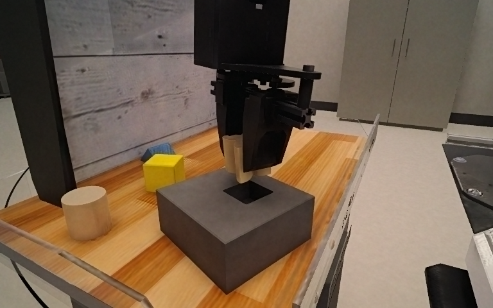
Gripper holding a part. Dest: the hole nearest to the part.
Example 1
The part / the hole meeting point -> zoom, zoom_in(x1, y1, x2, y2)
zoom_in(210, 130, 320, 240)
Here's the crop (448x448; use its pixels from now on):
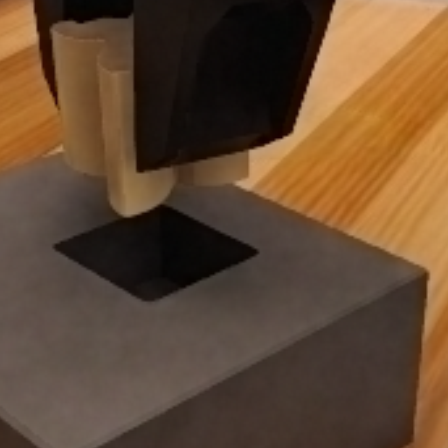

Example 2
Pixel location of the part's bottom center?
(155, 168)

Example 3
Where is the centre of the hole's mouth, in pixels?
(155, 249)

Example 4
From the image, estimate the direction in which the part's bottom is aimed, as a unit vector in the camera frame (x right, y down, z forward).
[0.06, 0.90, 0.43]

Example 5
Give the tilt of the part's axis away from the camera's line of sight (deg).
61

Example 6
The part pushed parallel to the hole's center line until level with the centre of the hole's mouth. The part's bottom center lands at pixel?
(154, 240)

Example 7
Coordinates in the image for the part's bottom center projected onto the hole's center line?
(155, 176)

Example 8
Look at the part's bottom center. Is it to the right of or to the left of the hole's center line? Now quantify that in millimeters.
0 mm

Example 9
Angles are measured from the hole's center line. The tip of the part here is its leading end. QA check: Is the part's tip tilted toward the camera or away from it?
The tip is tilted 5° away from the camera.

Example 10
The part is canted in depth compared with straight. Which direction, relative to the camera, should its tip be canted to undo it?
Toward the camera

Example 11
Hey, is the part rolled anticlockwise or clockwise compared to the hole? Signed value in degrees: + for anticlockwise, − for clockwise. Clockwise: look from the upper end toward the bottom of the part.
-13

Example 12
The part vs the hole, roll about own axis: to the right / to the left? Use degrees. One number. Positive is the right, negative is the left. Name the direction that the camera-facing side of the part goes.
-13

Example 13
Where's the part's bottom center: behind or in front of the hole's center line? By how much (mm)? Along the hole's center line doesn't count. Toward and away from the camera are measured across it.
3 mm behind

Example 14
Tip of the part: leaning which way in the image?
Right

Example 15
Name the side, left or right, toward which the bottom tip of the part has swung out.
right
